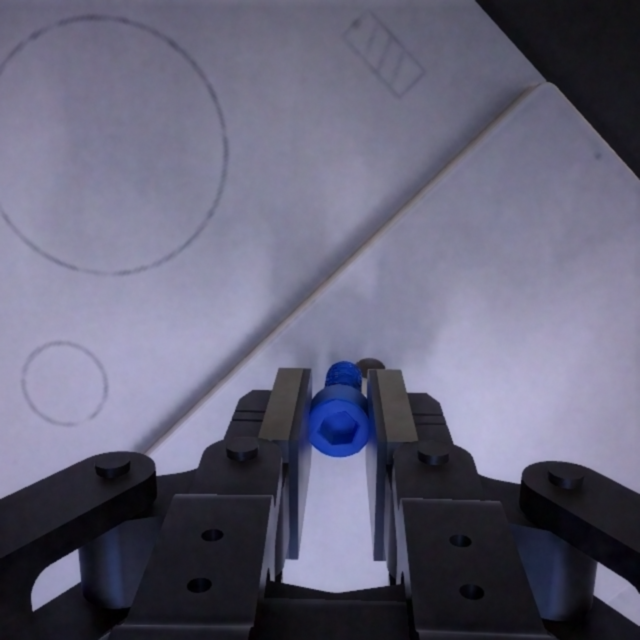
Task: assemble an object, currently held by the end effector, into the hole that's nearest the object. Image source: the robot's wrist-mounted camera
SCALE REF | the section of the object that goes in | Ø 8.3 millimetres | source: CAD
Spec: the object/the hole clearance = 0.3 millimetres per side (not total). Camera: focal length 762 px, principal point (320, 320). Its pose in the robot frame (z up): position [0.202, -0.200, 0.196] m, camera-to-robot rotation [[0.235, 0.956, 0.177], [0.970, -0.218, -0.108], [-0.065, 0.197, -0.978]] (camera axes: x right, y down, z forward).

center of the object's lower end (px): (344, 377)
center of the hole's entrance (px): (369, 376)
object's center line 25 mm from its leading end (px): (338, 422)
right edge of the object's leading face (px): (362, 378)
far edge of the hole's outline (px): (368, 394)
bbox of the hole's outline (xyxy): [350, 358, 388, 394]
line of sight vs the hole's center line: 16°
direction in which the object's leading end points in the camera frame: [0.08, -0.29, 0.95]
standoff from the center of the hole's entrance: 4.6 mm
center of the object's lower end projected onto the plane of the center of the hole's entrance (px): (344, 371)
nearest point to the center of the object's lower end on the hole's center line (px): (369, 382)

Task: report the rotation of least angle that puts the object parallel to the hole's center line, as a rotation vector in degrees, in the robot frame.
[-2, -5, 0]

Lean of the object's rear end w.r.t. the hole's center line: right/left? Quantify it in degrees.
0°

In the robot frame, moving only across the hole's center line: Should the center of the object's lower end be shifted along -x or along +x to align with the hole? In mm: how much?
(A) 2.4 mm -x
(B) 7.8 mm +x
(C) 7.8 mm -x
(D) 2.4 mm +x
D

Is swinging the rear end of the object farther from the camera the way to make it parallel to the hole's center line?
no

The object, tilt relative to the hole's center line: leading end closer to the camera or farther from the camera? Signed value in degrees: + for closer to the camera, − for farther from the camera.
6

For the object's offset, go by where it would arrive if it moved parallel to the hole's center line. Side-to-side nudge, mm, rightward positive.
5.9 mm

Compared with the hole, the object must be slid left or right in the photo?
Right

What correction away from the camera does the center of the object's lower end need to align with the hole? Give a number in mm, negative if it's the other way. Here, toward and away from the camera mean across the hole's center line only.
0.8

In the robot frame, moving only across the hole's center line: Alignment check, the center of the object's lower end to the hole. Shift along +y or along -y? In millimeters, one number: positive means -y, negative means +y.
-5.4

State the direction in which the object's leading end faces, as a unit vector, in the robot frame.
[-0.09, 0.03, -0.99]
